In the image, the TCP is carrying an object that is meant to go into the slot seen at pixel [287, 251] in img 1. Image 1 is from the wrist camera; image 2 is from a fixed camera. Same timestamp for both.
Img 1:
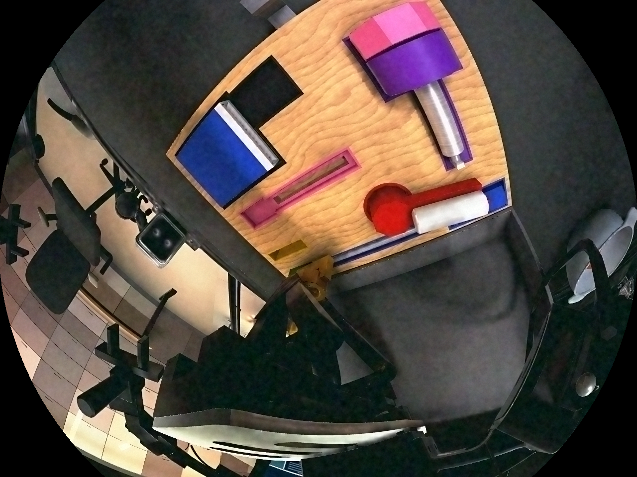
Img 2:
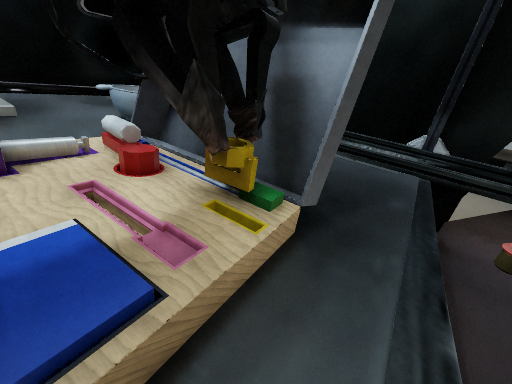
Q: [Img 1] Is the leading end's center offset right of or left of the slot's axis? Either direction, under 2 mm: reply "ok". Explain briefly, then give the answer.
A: Leading end at (314, 265), slot at (287, 251)
Gap along the axis ≈ 9.9 mm
Pushed straight in, it lands at (316, 256)
Its miss has a component of 30.0 px right
Scale that way ≈ 1.16 px/mm
Offset = 30.0 / 1.16 = 25.9 mm
Answer: right

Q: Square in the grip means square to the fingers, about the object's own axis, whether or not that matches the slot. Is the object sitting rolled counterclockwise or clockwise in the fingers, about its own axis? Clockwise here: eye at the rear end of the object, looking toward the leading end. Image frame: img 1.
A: counterclockwise

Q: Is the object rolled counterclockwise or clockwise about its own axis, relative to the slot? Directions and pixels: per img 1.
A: counterclockwise
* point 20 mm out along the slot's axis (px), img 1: (280, 268)
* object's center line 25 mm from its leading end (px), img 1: (308, 289)
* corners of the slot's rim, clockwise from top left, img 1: (268, 254), (300, 239), (307, 247), (275, 261)
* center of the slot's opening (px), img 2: (233, 214)
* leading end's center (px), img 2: (228, 182)
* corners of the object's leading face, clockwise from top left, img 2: (204, 175), (210, 173), (253, 188), (248, 192)
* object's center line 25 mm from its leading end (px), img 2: (231, 146)
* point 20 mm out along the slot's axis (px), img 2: (237, 185)
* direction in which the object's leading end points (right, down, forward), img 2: [-0.14, 0.88, 0.44]
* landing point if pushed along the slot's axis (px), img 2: (226, 195)
